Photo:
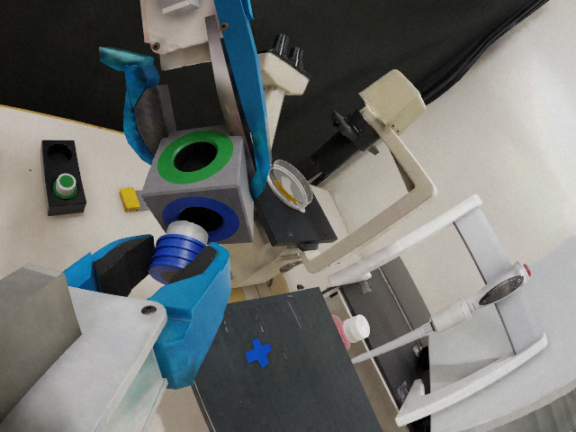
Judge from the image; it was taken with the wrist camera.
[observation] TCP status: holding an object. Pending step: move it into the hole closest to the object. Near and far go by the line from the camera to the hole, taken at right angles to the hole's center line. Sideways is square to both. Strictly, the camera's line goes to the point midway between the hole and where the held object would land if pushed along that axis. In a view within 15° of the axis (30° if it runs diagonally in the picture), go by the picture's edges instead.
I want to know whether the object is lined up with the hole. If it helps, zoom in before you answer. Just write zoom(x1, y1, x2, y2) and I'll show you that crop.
zoom(120, 160, 240, 280)
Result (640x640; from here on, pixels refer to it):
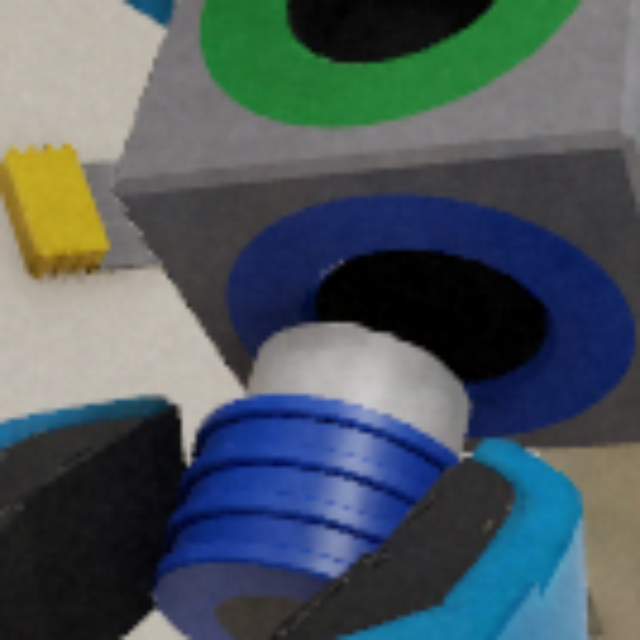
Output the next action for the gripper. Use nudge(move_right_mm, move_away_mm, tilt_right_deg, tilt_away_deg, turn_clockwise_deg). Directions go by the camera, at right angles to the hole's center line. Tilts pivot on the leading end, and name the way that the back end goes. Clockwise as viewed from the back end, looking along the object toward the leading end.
nudge(8.1, -11.4, 5, -1, 0)
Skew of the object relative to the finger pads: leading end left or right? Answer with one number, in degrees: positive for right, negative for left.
-1
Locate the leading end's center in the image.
(363, 384)
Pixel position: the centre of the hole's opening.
(428, 329)
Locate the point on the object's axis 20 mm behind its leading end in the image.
(332, 508)
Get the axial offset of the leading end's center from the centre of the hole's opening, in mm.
3.3
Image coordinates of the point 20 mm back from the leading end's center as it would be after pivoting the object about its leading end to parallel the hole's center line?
(345, 509)
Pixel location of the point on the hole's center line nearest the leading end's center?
(426, 349)
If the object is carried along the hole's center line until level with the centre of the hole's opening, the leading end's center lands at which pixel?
(366, 365)
